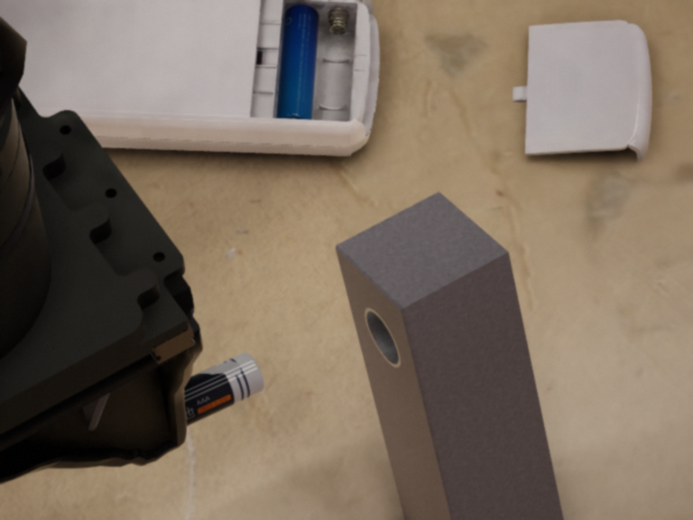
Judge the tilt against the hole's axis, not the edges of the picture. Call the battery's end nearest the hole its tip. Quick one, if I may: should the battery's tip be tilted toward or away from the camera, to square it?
Toward

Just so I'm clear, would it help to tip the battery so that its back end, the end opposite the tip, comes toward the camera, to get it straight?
No

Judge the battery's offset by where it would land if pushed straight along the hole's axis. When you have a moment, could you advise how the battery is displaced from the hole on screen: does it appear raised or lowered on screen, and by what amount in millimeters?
Raised, 7.5 mm

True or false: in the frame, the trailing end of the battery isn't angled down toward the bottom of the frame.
True

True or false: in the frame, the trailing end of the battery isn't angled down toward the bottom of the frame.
True
